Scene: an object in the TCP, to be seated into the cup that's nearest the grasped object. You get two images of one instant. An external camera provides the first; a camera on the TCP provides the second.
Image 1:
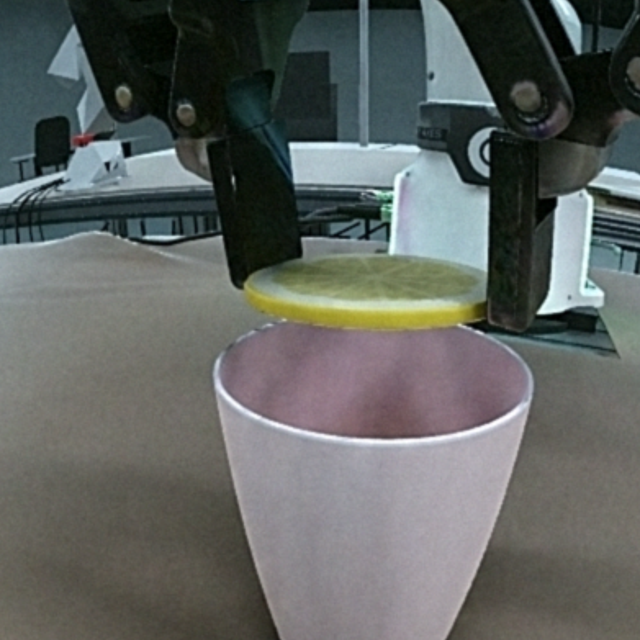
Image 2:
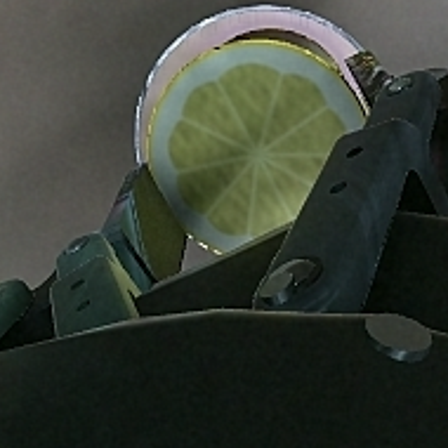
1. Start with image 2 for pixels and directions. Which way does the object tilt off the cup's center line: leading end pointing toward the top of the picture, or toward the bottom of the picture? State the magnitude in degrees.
0.9 deg down
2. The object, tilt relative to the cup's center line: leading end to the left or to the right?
Right
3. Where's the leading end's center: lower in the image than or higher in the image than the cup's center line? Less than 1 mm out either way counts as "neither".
neither
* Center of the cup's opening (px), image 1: (374, 361)
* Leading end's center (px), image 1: (375, 292)
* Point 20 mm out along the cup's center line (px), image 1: (376, 278)
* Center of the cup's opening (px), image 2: (264, 139)
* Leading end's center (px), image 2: (259, 151)
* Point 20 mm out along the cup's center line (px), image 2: (261, 156)
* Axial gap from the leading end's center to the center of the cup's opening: 16.5 mm
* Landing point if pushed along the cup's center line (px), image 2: (262, 138)
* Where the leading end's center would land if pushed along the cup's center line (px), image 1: (373, 359)
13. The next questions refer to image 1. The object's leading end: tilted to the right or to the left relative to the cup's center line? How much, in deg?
0.7 deg right
